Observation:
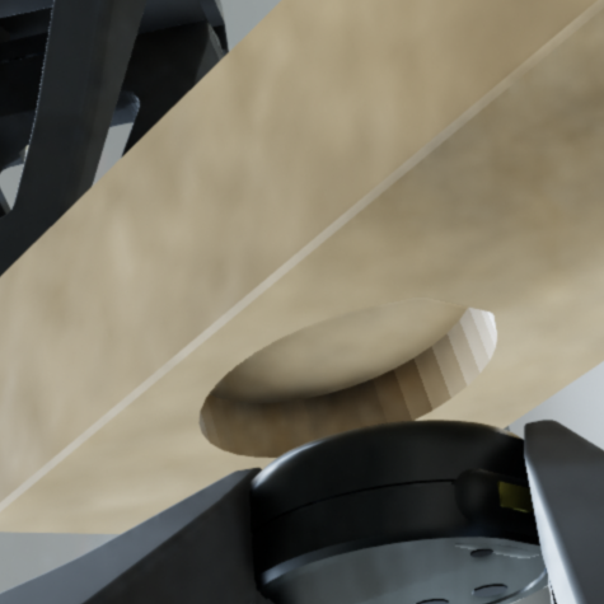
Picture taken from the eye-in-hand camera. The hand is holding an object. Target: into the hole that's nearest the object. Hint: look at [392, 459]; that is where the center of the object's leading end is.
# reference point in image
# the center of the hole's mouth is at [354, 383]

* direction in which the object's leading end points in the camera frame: [-0.15, -0.90, 0.41]
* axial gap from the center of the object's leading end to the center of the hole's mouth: 18.1 mm
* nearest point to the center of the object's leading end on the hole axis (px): [403, 527]
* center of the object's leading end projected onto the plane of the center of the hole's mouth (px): [336, 298]

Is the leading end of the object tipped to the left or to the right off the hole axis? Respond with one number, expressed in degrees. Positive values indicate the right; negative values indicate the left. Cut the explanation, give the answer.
11

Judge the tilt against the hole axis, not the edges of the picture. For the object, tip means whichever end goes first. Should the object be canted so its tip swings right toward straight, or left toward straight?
Left

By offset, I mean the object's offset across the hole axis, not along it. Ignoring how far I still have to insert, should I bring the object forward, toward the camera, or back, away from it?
I should bring it back.

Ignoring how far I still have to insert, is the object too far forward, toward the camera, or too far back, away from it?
It's too far forward.

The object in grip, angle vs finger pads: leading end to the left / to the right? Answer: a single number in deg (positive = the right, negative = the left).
-1
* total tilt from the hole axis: 11 deg
